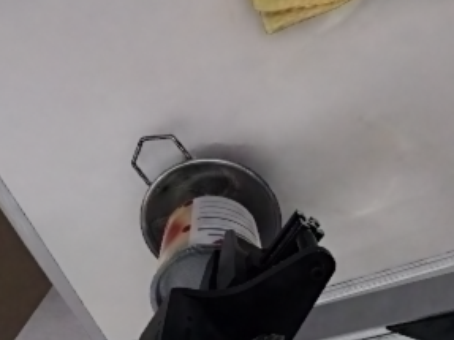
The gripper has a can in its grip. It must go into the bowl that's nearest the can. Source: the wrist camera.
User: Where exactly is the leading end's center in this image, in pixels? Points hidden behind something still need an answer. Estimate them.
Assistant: [211, 236]

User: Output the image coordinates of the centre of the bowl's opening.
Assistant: [210, 225]

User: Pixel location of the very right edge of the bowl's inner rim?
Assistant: [275, 233]

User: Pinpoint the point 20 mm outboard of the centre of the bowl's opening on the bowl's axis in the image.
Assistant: [208, 241]

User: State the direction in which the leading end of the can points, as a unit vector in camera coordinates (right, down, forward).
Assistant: [-0.01, -0.38, 0.93]

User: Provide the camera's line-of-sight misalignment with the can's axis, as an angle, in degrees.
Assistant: 34.7

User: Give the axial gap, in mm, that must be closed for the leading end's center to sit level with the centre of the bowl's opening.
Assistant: 6.4 mm

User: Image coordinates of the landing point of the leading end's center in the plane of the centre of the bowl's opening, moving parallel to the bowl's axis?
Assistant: [211, 231]

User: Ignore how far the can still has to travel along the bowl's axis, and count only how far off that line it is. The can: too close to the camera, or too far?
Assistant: Too far

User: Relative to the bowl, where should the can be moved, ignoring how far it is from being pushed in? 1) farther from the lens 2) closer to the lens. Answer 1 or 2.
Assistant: 2

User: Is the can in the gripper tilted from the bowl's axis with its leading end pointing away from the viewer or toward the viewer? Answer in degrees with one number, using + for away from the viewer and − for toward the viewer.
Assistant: -1.4

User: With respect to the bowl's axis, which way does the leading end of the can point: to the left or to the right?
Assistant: left
